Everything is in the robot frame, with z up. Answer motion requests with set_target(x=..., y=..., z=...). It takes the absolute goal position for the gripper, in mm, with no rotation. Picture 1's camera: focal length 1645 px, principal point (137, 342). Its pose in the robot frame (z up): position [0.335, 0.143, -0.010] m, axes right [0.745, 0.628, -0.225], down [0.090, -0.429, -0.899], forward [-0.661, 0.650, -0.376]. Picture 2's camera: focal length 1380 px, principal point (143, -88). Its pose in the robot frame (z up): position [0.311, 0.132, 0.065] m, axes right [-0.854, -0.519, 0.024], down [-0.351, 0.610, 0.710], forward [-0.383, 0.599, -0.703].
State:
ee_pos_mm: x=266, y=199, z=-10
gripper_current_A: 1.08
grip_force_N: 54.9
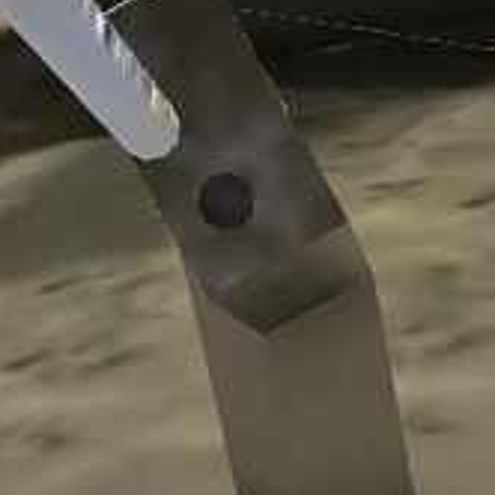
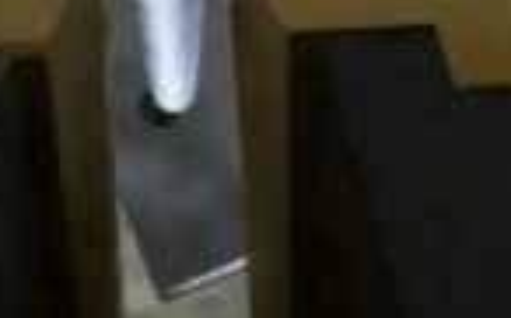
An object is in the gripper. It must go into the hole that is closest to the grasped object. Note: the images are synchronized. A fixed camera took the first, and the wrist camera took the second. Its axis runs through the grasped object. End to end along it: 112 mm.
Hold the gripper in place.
set_target(x=266, y=199, z=-10)
